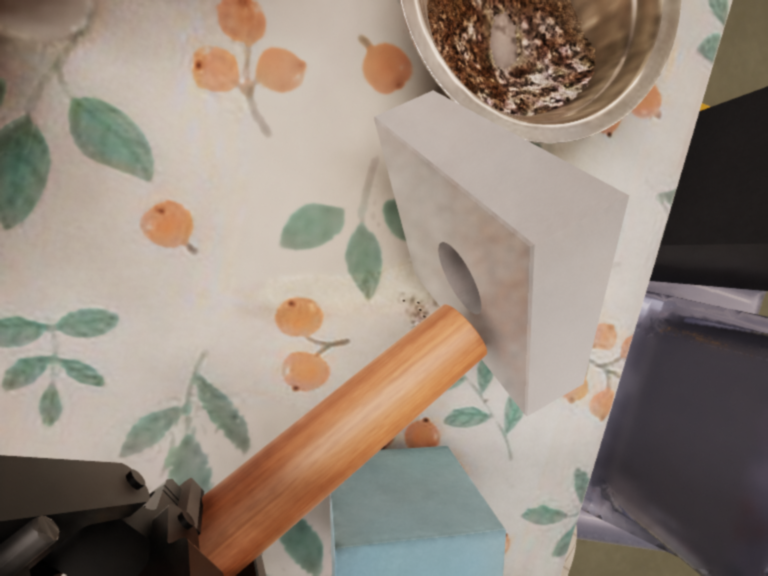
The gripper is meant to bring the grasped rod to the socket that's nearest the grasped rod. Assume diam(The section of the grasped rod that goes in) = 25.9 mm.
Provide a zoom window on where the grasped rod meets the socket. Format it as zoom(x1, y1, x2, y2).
zoom(220, 120, 570, 470)
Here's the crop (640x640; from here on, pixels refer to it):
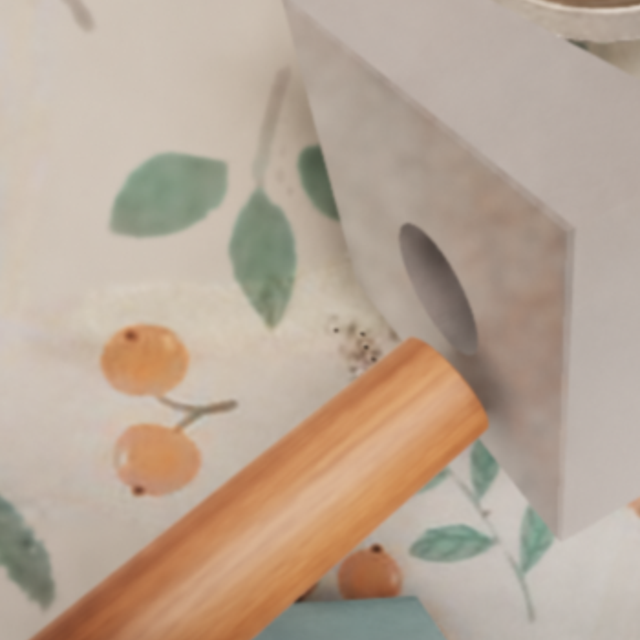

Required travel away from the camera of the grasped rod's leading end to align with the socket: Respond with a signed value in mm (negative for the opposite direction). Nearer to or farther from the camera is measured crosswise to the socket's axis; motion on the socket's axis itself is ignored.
-7.4

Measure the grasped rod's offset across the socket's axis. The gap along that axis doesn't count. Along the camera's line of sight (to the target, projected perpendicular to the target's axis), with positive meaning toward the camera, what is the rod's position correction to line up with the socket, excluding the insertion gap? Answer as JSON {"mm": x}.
{"mm": 7.4}

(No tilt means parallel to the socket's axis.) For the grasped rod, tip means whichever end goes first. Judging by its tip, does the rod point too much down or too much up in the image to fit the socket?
up
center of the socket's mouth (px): [436, 289]
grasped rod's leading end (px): [447, 382]
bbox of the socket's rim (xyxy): [399, 223, 477, 355]
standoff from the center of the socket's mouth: 5.5 mm
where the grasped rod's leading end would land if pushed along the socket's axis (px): [469, 370]
